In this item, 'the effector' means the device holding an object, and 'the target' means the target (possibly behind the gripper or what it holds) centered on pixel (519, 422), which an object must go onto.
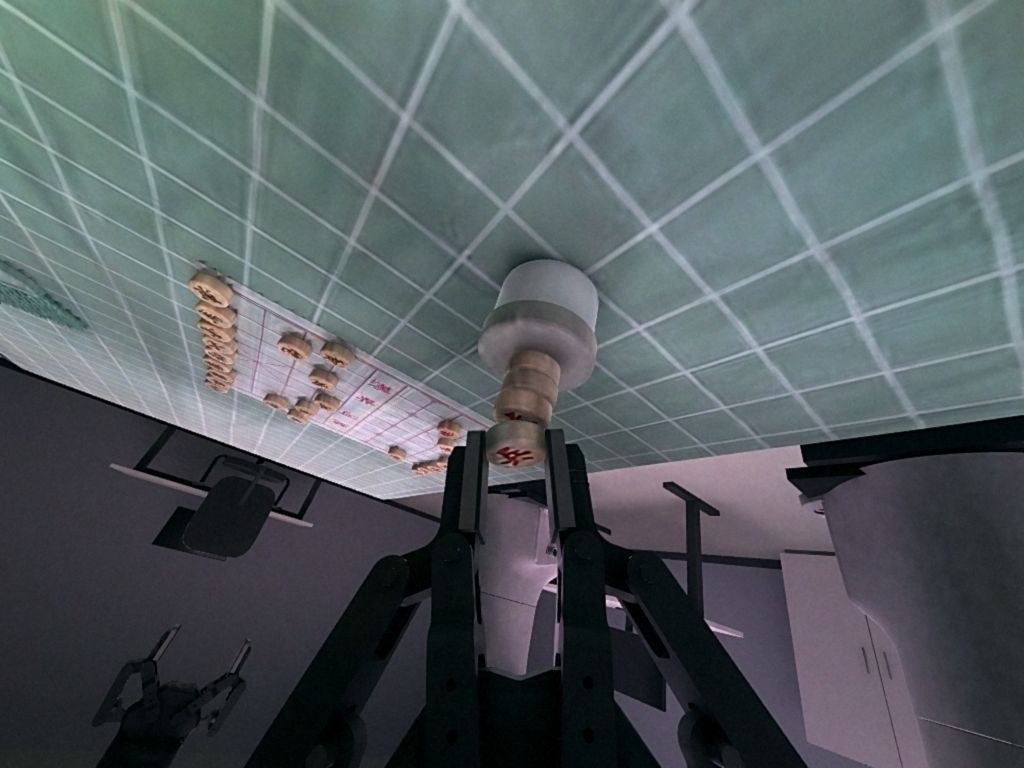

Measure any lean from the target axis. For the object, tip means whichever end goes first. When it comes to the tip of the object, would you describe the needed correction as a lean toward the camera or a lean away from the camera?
Toward

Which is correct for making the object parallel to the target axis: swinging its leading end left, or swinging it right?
Right

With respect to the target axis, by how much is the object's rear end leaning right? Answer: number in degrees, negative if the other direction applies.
13.6

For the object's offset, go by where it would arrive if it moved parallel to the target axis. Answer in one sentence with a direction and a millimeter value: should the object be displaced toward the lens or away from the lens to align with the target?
It should be displaced 2.4 mm away from the lens.

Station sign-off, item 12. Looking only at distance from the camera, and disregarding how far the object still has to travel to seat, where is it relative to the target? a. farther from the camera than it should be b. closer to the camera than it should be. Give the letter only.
b

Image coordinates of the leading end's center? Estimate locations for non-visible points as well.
(515,434)

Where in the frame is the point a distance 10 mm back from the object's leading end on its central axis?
(516,456)

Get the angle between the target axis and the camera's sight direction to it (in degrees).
65.2 degrees

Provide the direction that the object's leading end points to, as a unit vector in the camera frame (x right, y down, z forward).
[-0.01, -0.80, 0.60]

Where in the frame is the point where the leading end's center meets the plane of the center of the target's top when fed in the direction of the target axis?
(519,419)
